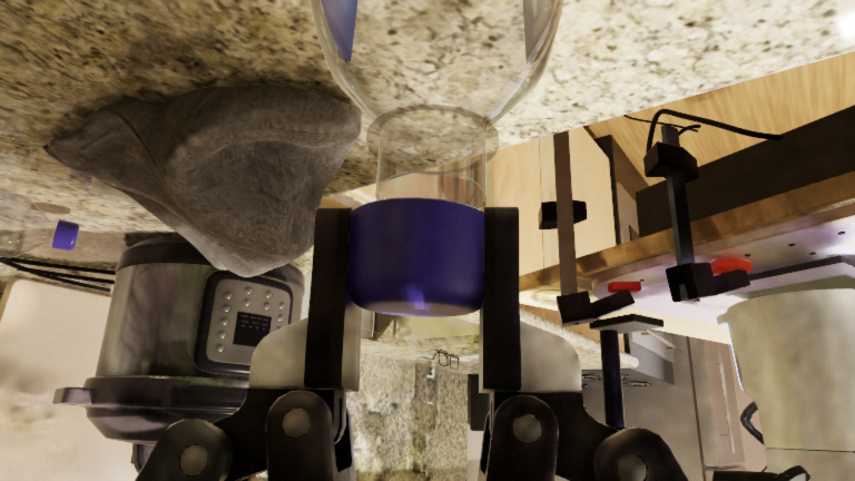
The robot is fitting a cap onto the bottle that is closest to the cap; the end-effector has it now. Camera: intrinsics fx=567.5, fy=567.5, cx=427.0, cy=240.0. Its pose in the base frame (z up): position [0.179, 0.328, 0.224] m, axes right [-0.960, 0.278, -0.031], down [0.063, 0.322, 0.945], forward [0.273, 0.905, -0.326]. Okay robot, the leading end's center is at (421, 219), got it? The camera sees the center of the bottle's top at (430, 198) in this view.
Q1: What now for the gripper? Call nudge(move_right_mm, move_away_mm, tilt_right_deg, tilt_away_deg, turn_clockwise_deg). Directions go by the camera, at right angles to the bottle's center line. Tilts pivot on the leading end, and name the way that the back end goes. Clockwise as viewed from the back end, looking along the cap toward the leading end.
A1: nudge(1.9, 2.5, 1, -4, 0)

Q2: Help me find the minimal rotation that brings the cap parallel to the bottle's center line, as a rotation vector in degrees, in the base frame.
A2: [4, -2, 0]

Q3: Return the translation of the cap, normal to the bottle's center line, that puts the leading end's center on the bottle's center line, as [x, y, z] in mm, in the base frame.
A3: [-1.1, 3.0, 0.0]

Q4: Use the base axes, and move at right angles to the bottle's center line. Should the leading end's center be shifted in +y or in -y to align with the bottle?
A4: +y
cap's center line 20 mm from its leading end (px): (417, 309)
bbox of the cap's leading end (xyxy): [350, 196, 491, 238]
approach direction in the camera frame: [0.03, -0.94, 0.33]
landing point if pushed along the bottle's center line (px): (422, 193)
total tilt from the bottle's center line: 4°
